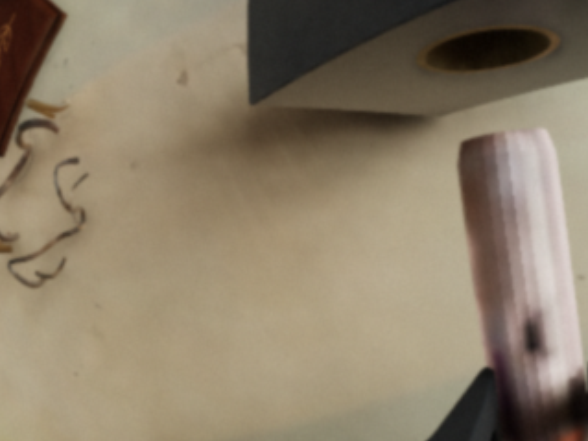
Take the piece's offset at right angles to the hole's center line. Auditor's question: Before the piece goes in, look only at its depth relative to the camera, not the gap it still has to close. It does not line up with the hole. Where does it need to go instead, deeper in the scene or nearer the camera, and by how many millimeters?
Nearer the camera, 13.2 mm
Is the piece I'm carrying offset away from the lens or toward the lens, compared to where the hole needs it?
It's offset away from the lens.
